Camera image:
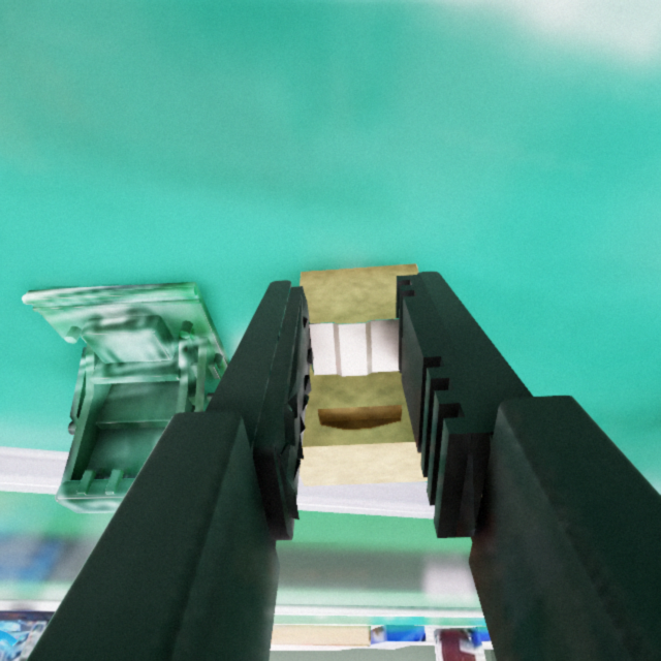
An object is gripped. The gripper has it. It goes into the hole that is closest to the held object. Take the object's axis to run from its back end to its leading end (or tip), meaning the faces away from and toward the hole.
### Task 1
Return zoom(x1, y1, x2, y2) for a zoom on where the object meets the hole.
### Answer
zoom(300, 290, 480, 470)
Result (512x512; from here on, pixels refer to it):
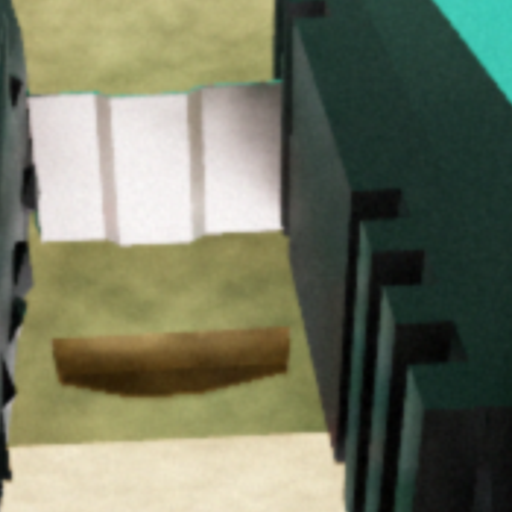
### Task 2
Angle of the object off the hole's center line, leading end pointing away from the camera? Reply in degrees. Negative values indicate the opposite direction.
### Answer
-25
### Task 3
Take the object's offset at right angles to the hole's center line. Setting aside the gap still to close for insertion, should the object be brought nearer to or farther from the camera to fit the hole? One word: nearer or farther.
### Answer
farther
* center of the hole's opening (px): (171, 363)
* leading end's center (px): (166, 230)
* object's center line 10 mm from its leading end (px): (160, 88)
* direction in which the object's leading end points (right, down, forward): [0.07, 0.91, 0.41]
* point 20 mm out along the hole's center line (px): (164, 217)
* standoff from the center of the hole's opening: 20.9 mm
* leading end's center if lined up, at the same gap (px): (164, 209)
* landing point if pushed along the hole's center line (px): (174, 382)
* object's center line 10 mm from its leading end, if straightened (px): (161, 131)
